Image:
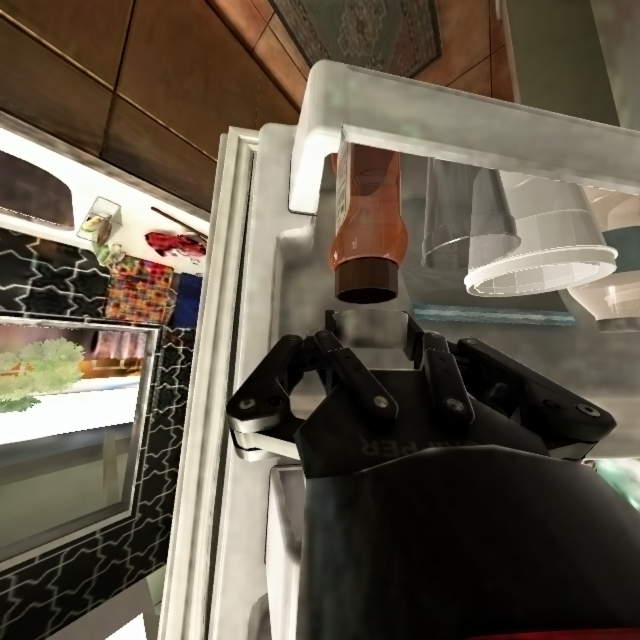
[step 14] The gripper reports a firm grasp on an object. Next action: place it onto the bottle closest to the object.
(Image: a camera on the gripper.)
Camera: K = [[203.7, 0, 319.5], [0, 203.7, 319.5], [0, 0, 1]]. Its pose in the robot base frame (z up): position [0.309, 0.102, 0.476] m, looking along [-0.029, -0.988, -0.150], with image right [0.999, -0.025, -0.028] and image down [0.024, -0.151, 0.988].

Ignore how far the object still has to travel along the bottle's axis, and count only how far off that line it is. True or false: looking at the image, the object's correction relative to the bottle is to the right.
False
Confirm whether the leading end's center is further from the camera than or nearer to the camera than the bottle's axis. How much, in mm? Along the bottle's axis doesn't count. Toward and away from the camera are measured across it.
Can't tell exactly from this view: somewhere between 13.0 mm nearer and 0.0 mm. A closer look or another angle would help.
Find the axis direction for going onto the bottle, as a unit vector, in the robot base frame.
[0.00, 0.00, -1.00]
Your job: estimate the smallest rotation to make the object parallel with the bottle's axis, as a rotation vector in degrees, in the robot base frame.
[-1, 1, 0]
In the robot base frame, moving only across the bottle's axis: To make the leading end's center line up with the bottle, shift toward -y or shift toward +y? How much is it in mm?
Can't tell exactly from this view: somewhere between 9.0 mm -y and 2.0 mm +y. I'd look again from closer, or from another side.
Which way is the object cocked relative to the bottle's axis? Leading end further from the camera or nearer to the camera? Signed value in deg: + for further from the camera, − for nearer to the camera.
-1
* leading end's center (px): x=368, y=315
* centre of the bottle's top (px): x=365, y=297
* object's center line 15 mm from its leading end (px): x=368, y=335
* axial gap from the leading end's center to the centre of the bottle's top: 15.1 mm
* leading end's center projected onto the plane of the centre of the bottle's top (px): x=368, y=296
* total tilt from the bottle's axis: 1 degree
